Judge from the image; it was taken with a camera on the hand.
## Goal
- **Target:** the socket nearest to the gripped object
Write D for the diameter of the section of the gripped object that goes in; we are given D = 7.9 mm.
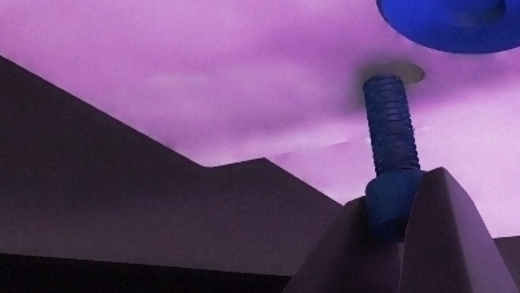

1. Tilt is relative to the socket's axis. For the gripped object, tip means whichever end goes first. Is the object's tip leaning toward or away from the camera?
It's leaning away from the camera.
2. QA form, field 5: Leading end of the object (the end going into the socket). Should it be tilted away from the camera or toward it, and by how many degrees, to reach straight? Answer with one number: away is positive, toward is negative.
-3°
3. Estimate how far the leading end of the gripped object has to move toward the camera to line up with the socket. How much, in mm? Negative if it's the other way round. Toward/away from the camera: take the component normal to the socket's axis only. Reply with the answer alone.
-4
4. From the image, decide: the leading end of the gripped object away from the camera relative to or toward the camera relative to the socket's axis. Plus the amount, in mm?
4 mm toward
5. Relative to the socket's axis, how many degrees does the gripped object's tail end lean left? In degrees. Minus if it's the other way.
-13
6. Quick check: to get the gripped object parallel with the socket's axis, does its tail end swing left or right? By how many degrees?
13° left
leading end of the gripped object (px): (383, 84)
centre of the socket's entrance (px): (402, 74)
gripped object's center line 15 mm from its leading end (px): (395, 157)
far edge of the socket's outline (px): (400, 85)
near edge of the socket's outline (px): (403, 62)
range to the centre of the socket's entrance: 13.9 cm
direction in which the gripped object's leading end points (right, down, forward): [-0.12, -0.78, 0.62]
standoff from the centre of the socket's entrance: 5 mm
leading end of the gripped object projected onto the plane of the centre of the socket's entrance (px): (385, 61)
